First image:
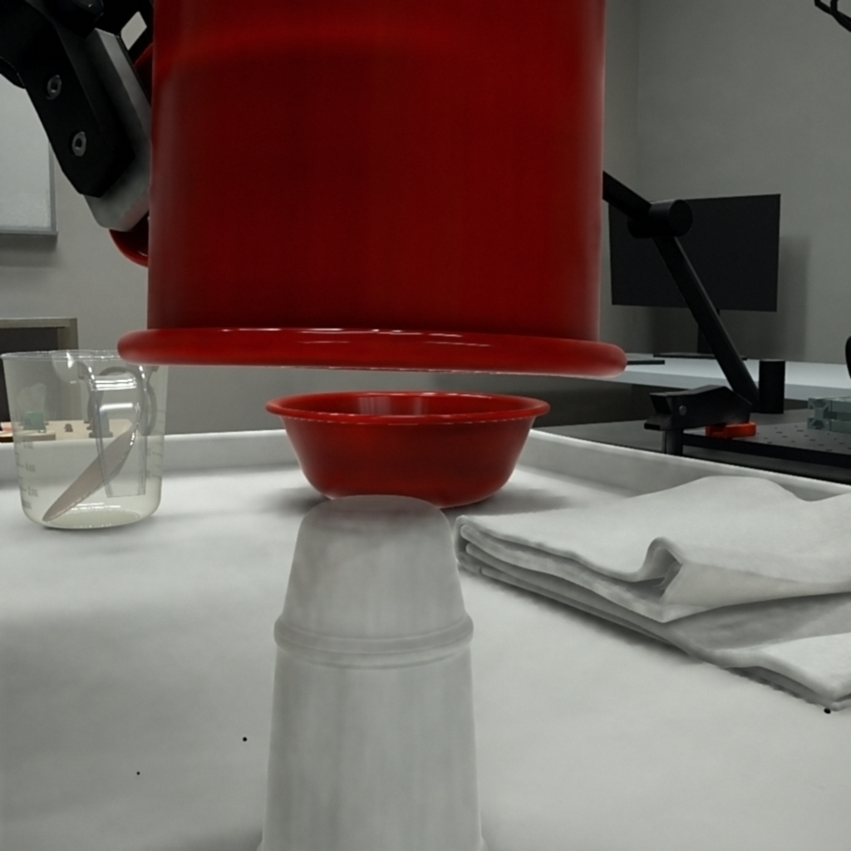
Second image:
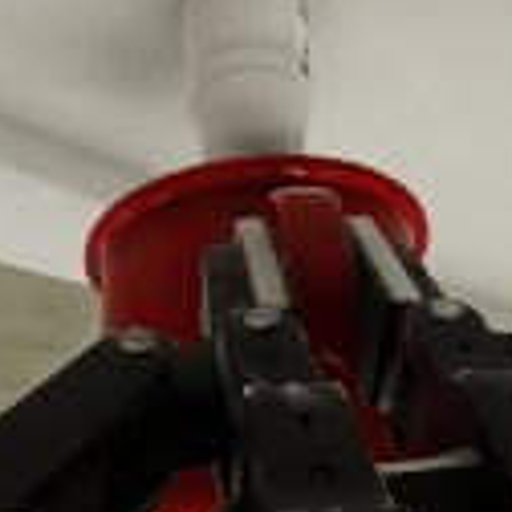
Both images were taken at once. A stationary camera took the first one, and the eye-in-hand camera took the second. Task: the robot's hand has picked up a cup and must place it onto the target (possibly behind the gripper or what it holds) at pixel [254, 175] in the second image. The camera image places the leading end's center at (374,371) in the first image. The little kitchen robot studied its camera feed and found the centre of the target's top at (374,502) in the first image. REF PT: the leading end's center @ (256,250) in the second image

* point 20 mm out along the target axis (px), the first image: (374,396)
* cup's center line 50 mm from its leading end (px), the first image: (381,98)
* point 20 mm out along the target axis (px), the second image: (255,236)
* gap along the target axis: 24.6 mm
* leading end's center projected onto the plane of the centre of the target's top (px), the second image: (254,175)
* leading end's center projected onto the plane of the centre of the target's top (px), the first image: (374,502)
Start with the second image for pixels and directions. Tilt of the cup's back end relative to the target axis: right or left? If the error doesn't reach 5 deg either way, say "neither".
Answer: neither
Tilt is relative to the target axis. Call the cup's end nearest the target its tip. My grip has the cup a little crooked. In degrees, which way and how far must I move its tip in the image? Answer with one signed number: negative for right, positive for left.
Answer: -4°
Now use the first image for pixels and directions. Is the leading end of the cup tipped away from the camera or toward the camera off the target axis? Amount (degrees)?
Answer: toward, 3 deg
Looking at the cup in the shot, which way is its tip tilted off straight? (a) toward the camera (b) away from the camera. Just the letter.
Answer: a
